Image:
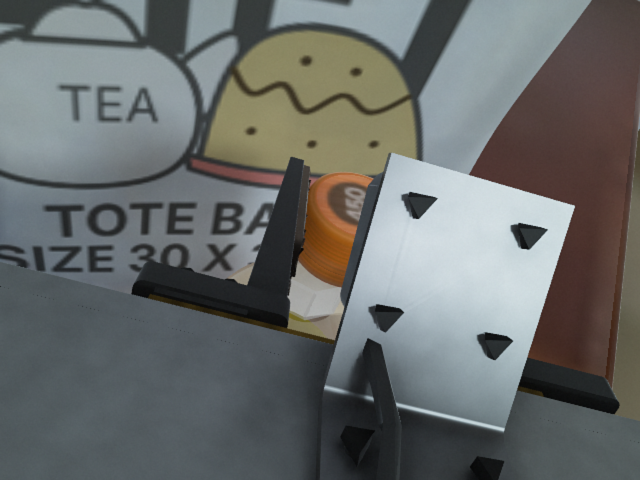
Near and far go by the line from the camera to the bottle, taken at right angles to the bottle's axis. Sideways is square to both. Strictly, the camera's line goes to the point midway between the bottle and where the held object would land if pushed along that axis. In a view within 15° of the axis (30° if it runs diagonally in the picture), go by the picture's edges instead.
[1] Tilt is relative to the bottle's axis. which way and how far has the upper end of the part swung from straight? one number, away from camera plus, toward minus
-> +6°
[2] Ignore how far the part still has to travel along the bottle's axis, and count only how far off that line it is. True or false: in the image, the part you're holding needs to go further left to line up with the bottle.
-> True
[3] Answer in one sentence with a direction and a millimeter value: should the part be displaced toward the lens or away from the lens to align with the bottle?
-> It should be displaced 3 mm toward the lens.
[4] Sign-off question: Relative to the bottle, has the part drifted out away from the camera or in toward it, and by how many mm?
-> Out away from the camera, 3 mm
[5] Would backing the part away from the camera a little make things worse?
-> Yes
